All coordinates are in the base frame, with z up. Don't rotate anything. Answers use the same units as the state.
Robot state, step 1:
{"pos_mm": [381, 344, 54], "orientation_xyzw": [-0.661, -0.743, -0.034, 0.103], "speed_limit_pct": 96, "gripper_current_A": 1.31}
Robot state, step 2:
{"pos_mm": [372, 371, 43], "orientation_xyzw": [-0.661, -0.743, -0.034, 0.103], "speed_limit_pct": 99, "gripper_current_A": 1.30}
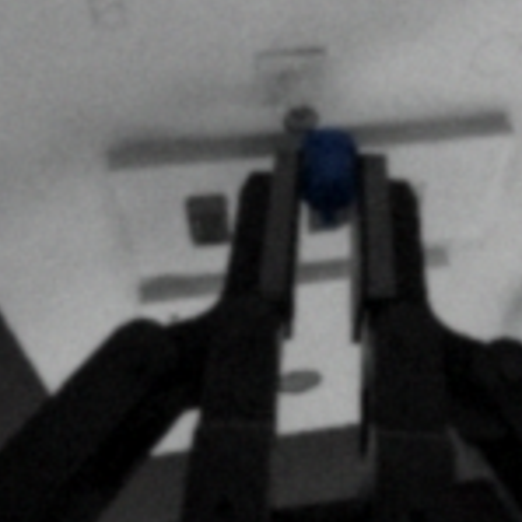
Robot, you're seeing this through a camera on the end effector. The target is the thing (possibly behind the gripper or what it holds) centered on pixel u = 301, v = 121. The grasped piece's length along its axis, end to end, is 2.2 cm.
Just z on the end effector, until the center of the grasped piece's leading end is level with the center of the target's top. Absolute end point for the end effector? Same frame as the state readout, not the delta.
[372, 371, 38]
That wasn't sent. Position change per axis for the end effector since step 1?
[-9, 27, -11]
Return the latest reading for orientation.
[-0.661, -0.743, -0.034, 0.103]
